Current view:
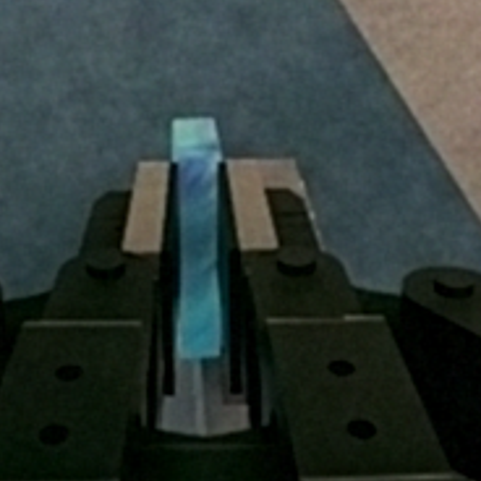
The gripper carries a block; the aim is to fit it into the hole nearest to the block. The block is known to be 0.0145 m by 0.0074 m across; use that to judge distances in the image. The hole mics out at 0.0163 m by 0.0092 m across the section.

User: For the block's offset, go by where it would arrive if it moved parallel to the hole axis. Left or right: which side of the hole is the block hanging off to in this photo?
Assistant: left
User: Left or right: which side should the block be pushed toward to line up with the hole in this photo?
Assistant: right
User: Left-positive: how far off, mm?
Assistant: 8.9 mm
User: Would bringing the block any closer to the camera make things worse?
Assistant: No
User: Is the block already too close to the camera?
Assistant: No
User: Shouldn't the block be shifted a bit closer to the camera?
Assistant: Yes
